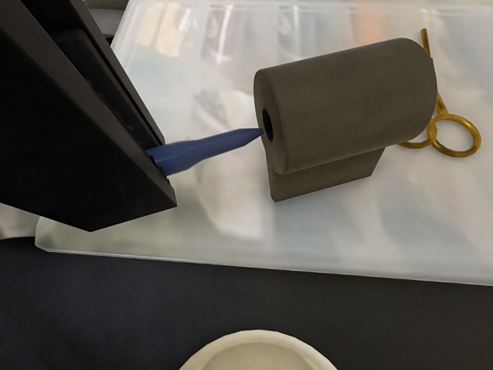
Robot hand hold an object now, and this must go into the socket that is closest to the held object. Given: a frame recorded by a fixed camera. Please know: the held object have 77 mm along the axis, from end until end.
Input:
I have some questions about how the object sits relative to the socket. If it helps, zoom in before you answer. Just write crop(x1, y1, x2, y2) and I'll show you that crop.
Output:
crop(150, 80, 310, 240)
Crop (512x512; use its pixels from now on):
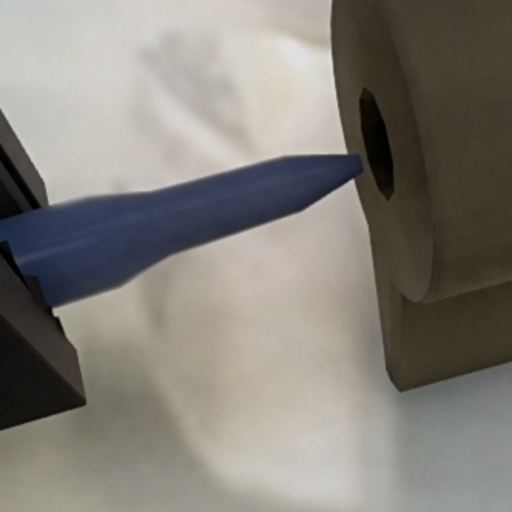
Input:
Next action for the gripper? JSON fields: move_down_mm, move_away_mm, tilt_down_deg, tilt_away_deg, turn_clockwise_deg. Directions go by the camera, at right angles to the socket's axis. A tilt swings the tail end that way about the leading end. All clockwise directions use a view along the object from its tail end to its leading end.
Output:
{"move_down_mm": -1.4, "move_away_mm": 5.3, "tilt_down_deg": -3, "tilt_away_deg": -3, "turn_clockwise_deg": 0}
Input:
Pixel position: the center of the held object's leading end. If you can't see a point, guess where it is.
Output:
[360, 162]
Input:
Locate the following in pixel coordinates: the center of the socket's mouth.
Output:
[376, 144]
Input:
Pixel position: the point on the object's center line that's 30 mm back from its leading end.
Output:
[78, 249]
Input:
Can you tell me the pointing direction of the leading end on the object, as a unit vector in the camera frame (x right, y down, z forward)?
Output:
[0.95, -0.30, 0.03]
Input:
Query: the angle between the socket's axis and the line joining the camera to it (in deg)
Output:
77°
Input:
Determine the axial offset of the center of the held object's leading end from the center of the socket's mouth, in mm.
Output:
3 mm
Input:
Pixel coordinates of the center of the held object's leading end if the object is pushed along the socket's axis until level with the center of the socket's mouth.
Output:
[390, 155]
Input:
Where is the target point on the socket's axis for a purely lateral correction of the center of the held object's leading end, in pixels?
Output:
[348, 151]
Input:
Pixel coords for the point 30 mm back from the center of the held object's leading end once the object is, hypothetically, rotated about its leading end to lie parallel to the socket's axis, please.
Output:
[71, 235]
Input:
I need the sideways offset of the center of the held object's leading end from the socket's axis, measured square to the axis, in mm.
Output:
5 mm
